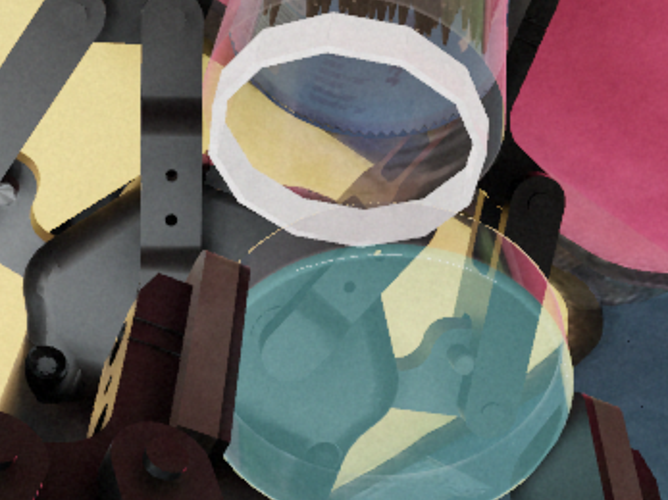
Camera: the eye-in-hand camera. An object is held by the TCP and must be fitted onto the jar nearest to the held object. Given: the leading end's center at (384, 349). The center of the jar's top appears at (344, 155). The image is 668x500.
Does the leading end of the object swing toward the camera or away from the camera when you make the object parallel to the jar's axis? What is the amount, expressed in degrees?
Toward, 14 deg

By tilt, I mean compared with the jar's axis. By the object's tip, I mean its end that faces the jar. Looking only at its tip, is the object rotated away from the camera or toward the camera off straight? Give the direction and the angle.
Away from the camera, 14°
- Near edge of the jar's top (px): (357, 48)
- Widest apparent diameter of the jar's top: 275 px
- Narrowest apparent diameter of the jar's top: 194 px
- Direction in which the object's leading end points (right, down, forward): [0.01, -0.59, 0.81]
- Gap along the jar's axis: 40 mm
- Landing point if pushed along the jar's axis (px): (406, 164)
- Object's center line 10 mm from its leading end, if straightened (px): (377, 403)
